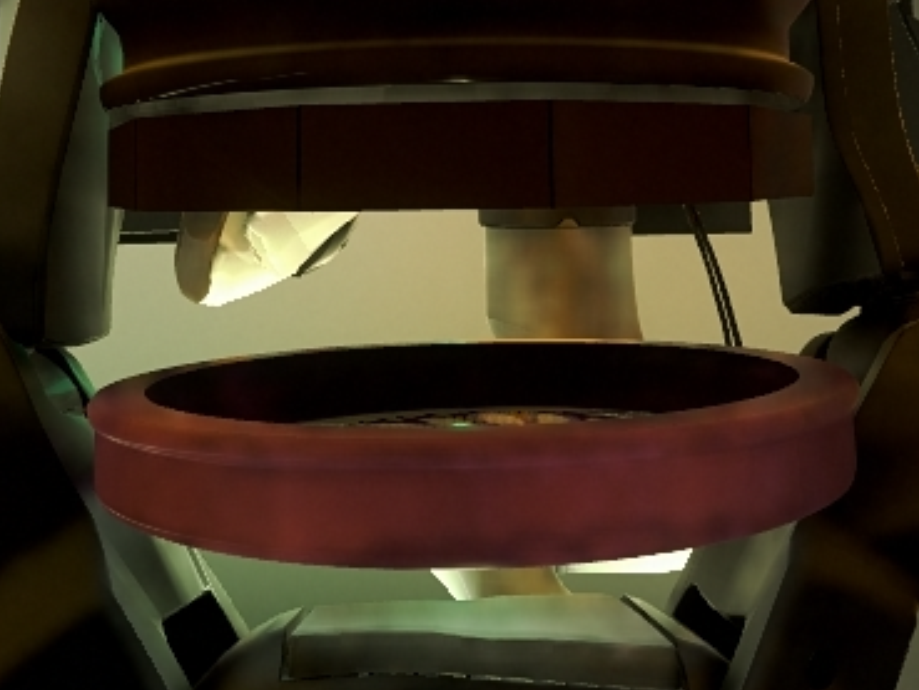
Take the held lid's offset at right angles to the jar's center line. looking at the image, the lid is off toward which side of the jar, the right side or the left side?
the right side

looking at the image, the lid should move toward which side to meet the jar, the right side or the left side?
the left side

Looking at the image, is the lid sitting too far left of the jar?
No

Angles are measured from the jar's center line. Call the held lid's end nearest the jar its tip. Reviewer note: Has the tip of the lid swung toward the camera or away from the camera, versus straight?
The tip has swung 4° away from the camera.

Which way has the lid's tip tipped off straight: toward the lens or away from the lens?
Away from the lens, by 4°.

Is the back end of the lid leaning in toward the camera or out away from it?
toward
